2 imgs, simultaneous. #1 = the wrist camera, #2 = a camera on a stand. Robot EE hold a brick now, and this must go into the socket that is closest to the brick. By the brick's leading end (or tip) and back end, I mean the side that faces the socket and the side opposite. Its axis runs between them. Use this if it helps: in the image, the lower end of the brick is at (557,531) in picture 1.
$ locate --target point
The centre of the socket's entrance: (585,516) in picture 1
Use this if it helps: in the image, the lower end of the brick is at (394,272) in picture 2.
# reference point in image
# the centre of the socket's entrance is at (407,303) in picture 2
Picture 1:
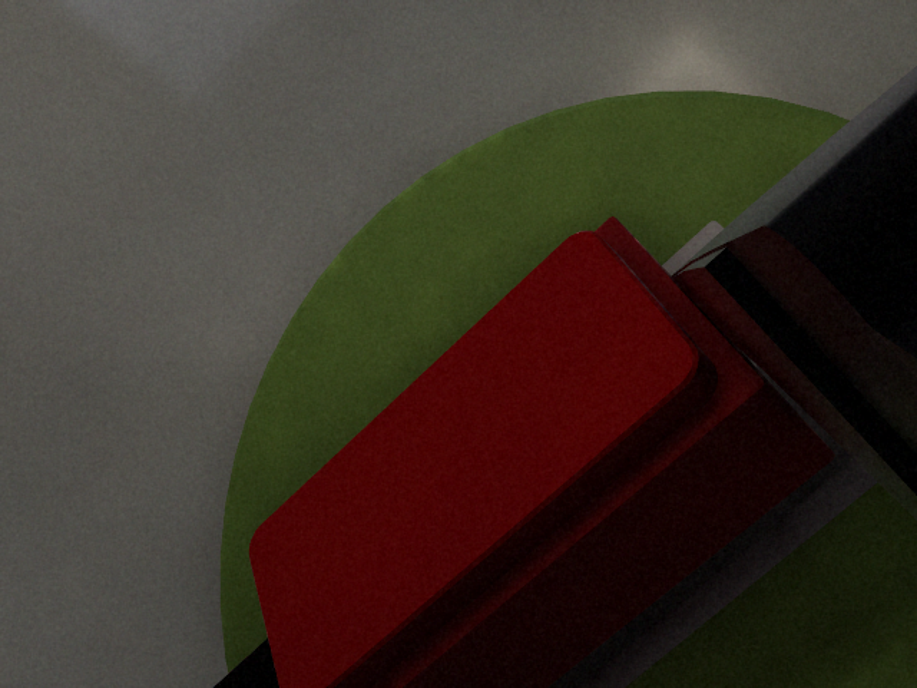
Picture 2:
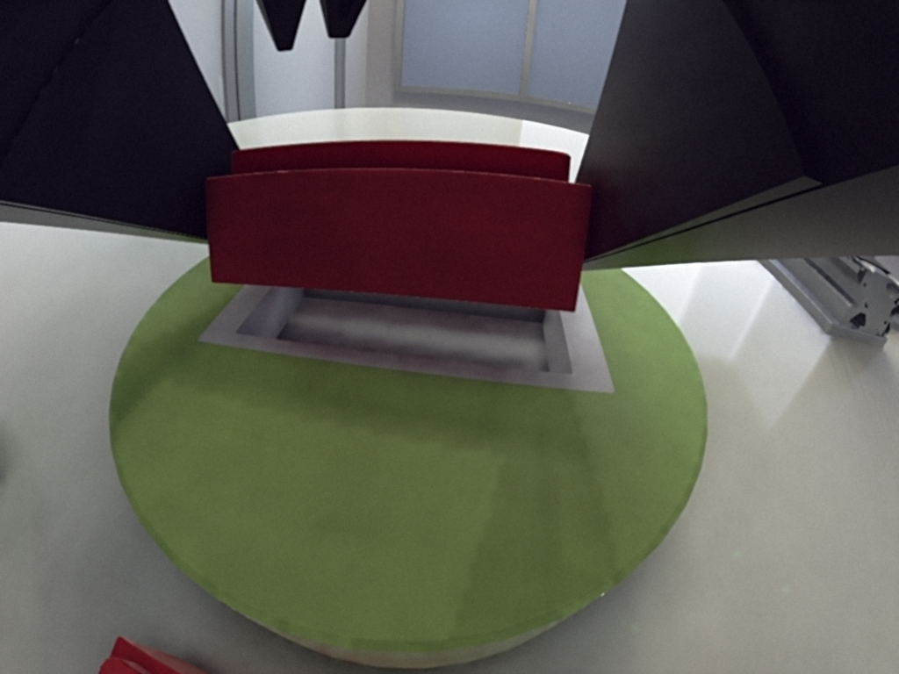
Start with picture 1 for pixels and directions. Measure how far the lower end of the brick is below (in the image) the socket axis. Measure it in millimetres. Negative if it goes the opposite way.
3.0

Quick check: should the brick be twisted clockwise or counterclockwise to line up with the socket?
counterclockwise

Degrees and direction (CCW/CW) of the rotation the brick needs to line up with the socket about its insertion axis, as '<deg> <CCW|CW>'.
2 CCW

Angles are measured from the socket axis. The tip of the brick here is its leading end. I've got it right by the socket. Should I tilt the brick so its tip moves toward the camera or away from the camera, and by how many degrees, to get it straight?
Tip away from the camera, 15°
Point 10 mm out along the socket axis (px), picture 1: (557,506)
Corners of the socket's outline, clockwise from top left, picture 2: (298,256), (552,282), (573,374), (234,333)
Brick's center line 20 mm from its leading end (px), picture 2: (398,168)
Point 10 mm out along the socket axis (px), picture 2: (408,260)
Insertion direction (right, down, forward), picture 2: [-0.07, 0.78, 0.62]
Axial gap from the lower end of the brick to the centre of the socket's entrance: 7.9 mm
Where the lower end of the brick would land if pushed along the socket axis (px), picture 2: (394,306)
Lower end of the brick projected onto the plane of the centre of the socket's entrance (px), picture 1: (579,537)
